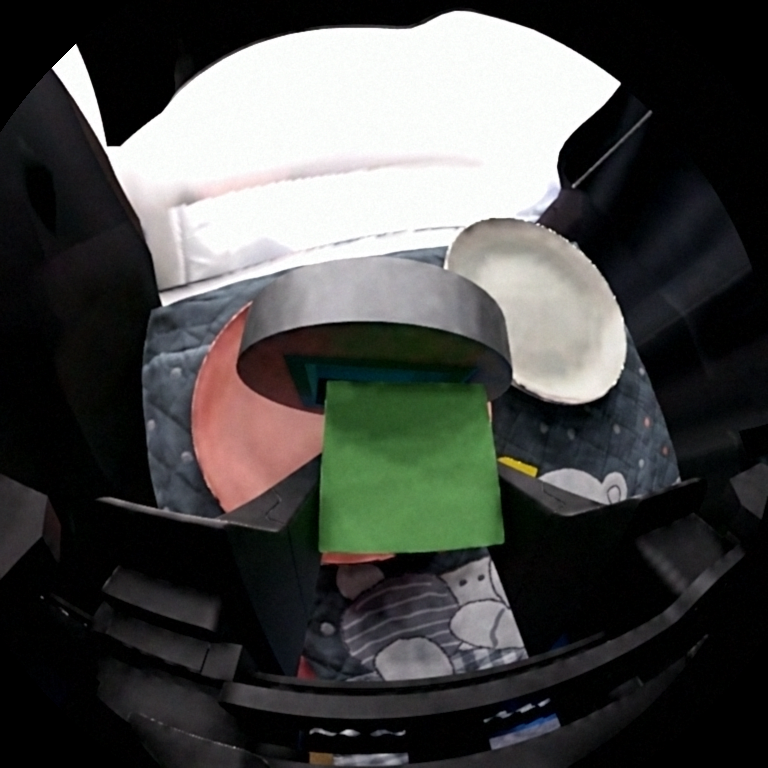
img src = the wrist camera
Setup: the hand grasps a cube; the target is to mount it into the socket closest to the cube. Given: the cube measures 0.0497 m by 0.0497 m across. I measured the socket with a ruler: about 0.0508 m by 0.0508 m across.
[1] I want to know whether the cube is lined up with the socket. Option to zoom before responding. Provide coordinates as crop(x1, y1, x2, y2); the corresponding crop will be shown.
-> crop(230, 260, 610, 640)
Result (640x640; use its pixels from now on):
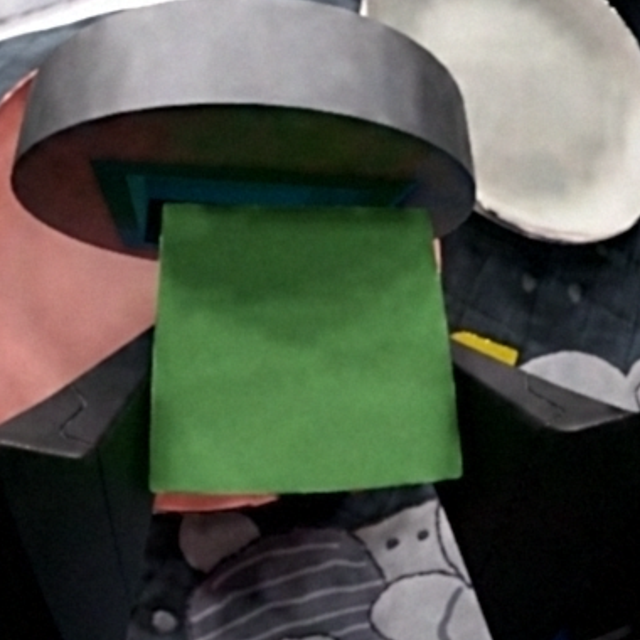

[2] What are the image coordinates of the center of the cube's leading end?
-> (285, 258)

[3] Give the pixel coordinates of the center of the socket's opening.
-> (242, 221)

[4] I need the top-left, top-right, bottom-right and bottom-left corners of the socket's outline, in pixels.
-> (124, 173), (380, 191), (320, 252), (143, 242)

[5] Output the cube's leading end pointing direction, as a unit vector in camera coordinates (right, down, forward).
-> [-0.02, -0.88, 0.48]

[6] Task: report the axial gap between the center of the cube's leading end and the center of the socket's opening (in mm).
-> 10 mm

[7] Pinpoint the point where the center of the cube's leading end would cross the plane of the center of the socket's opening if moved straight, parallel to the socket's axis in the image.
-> (285, 214)

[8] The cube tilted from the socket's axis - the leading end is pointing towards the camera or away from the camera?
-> away

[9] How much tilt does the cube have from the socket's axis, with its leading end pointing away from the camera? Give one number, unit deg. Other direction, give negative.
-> 9

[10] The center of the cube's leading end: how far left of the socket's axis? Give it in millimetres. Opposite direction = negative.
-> -10

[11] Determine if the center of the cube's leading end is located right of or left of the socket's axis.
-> right

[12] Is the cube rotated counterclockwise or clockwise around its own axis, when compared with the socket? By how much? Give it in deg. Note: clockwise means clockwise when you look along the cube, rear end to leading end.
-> counterclockwise, 3 degrees

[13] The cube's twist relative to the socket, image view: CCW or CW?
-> CCW

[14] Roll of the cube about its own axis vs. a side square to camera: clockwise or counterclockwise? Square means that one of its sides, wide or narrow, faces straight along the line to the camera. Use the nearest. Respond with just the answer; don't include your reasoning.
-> clockwise

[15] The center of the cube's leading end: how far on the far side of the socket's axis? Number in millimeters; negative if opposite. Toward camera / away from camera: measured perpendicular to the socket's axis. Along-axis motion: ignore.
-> -6

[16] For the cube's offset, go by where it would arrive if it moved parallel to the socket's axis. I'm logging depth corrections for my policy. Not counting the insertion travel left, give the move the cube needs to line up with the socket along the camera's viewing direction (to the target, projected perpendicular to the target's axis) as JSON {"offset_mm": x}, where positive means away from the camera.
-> {"offset_mm": 6}

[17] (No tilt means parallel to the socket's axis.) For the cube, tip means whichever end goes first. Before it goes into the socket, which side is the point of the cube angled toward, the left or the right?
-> It's angled toward the left.

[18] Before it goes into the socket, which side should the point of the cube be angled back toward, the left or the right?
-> It should be angled back toward the right.
